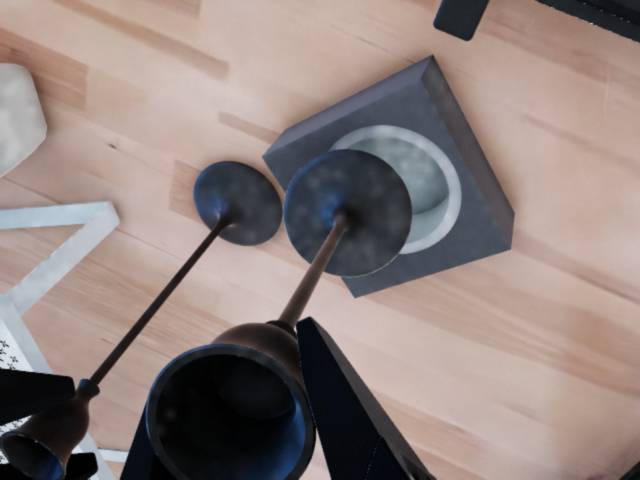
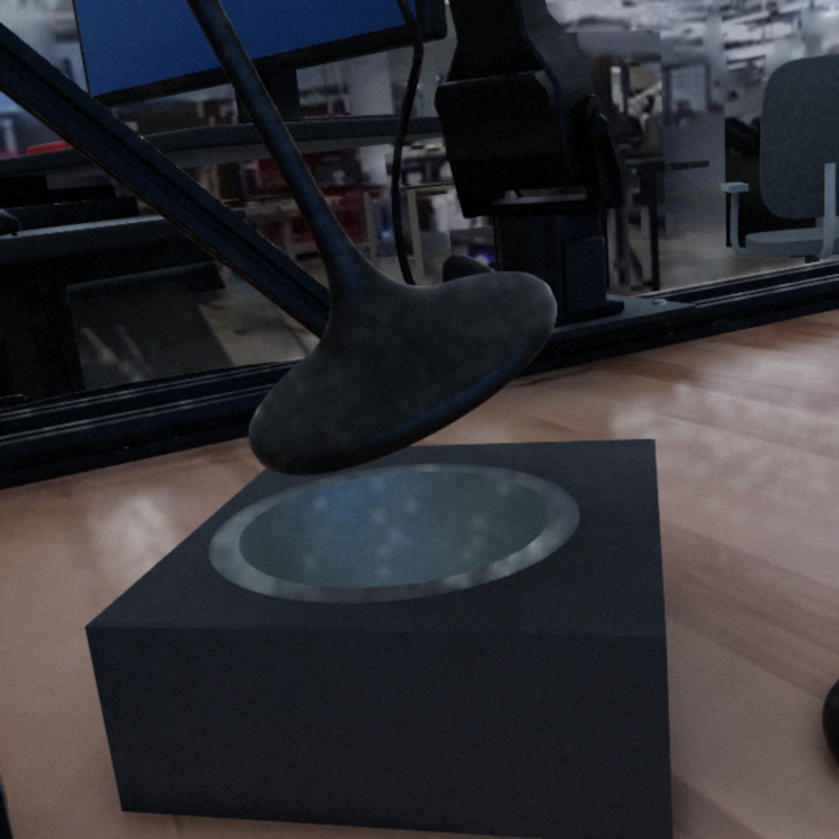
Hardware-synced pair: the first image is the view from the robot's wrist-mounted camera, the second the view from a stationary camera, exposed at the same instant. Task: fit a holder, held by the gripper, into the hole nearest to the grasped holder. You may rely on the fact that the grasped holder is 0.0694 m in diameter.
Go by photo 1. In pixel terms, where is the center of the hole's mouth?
(387, 193)
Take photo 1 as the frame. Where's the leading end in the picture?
(347, 213)
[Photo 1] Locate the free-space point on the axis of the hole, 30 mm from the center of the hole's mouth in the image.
(375, 219)
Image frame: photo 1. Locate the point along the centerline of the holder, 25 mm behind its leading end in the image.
(342, 222)
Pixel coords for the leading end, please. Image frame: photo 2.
(404, 376)
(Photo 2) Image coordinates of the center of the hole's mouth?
(394, 520)
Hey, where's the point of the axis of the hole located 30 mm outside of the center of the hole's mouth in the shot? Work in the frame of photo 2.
(380, 395)
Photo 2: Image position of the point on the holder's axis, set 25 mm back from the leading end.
(348, 271)
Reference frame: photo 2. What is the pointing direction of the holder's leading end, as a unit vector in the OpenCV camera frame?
[0.44, 0.81, 0.38]
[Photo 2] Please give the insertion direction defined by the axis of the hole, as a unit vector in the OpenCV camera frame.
[0.09, 0.96, 0.26]
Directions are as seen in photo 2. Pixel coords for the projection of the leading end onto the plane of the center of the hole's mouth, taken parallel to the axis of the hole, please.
(421, 541)
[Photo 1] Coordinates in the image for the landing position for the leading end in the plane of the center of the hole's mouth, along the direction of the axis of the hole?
(364, 181)
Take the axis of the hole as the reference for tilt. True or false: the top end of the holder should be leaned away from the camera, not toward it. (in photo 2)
True
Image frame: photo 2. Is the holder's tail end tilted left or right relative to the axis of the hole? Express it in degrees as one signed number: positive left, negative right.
21
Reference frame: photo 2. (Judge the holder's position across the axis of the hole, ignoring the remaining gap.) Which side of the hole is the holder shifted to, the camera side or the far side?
The camera side, 14.3 mm.
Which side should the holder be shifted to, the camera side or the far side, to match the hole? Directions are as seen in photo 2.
The far side, 14.3 mm.
